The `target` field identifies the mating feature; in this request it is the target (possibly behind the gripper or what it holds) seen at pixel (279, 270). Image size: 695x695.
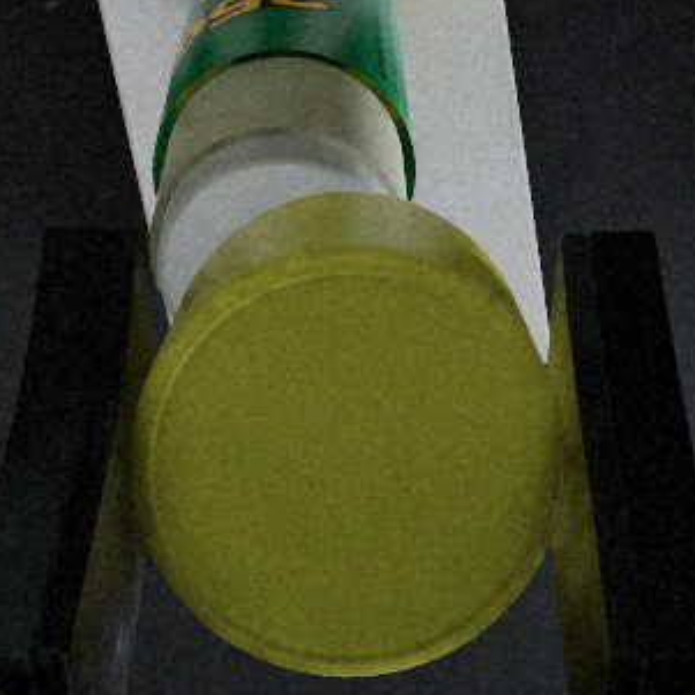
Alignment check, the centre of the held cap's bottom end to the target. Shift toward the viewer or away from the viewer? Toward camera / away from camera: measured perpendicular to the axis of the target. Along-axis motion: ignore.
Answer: away
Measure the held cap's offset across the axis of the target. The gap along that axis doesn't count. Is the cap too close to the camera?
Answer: Yes.
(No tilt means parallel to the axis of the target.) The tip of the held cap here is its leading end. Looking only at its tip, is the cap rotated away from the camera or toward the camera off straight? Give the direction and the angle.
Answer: Away from the camera, 17°
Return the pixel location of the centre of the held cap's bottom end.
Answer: (348, 369)
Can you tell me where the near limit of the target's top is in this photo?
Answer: (280, 155)
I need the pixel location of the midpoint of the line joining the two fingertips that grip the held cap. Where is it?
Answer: (351, 311)
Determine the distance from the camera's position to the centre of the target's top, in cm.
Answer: 18.0 cm
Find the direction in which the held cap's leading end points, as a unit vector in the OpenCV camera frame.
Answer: [-0.02, -0.07, 1.00]
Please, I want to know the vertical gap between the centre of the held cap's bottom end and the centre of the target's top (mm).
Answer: 29.4
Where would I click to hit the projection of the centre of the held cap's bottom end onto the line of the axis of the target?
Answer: (270, 424)
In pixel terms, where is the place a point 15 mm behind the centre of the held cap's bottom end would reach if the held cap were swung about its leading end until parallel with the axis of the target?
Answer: (351, 468)
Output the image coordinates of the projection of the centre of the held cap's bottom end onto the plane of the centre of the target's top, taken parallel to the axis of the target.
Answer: (345, 222)
